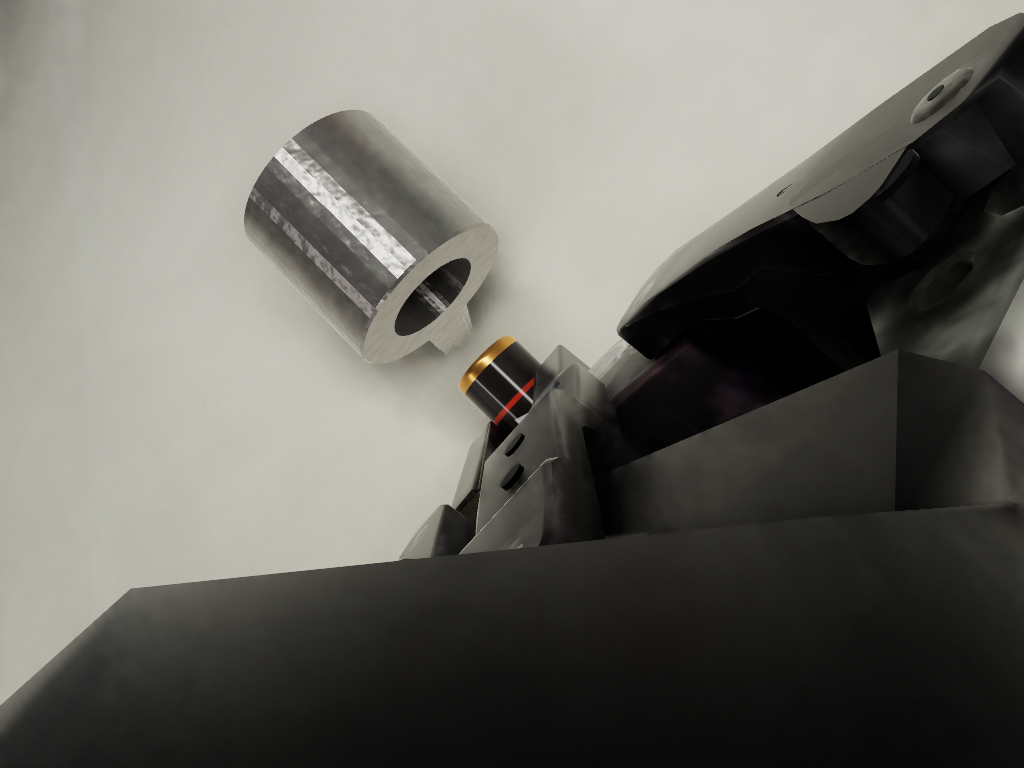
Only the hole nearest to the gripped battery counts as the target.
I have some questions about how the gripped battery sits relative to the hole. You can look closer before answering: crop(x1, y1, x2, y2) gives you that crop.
crop(280, 200, 550, 470)
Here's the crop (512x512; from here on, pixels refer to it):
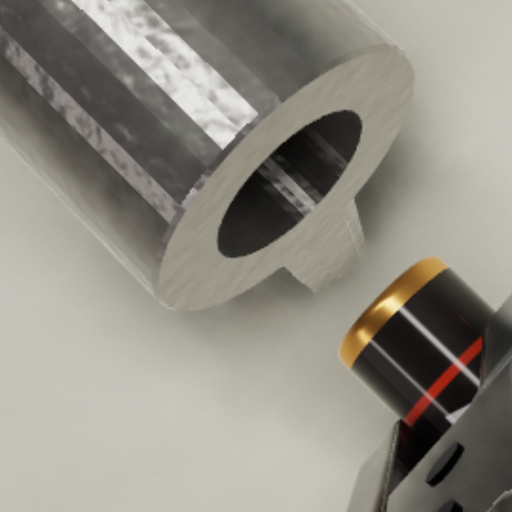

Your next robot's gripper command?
Tilt the gripped battery's rear end 7° to the near side, pivoting on its leading end. Move the gripped battery 2.0 mm to the far side. Then push it straight in.

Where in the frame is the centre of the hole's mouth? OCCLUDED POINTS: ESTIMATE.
[290, 185]

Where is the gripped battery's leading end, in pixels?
[383, 302]

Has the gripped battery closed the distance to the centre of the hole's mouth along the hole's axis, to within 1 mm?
no

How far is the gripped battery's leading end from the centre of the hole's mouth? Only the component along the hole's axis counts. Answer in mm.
15.9 mm

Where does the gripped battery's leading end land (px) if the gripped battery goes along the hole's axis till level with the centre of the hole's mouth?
[272, 193]

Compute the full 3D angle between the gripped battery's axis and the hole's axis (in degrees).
7°
